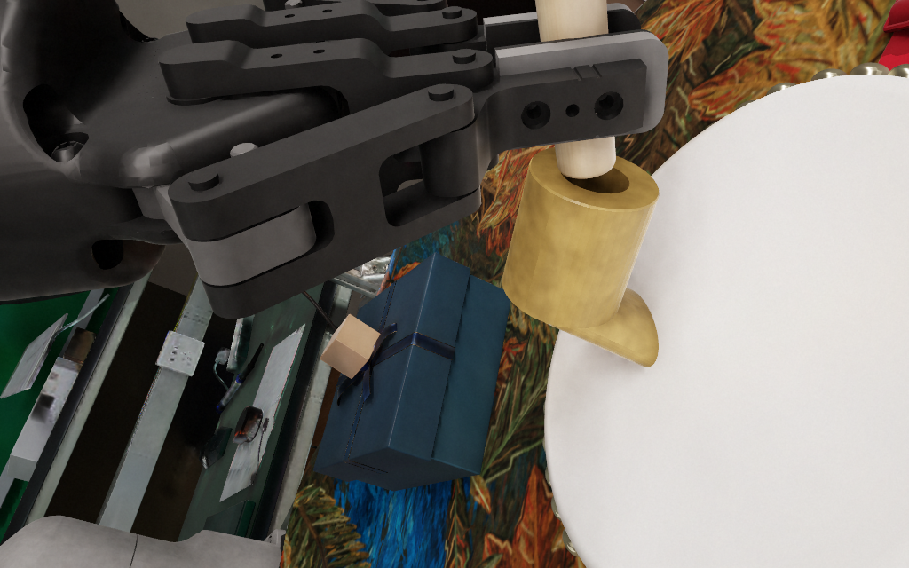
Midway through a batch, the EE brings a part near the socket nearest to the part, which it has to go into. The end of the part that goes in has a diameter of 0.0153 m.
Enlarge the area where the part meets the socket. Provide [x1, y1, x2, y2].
[440, 0, 710, 270]
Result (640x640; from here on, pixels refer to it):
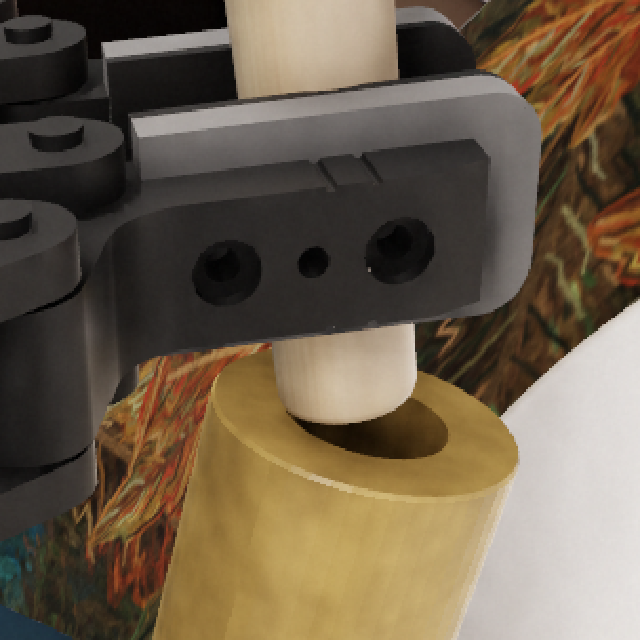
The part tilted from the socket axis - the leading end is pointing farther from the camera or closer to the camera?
farther
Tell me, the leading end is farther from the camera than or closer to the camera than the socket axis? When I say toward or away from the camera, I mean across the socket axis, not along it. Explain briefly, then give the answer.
Leading end at (347, 394), socket at (365, 416)
Gap along the axis ≈ 3.5 mm
Pushed straight in, it lands at (339, 422)
Its miss has a component of 11.9 px closer to the camera
Scale that way ≈ 3.81 px/mm
Offset = 11.9 / 3.81 = 3.1 mm
So: closer
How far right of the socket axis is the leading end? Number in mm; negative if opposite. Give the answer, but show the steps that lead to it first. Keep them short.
Leading end at (347, 394), socket at (365, 416)
Gap along the axis ≈ 3.5 mm
Pushed straight in, it lands at (339, 422)
Its miss has a component of 24.1 px left
Scale that way ≈ 9.02 px/mm
Offset = 24.1 / 9.02 = 2.7 mm
So: -2.7
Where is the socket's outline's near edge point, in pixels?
(355, 452)
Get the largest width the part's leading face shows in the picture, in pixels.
139 px
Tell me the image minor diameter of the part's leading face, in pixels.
68 px
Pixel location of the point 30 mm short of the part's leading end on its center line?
(322, 131)
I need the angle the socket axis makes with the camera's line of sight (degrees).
65°
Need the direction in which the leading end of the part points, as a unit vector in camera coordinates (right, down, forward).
[0.19, 0.77, 0.60]
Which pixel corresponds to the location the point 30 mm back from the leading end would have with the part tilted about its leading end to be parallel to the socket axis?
(424, 125)
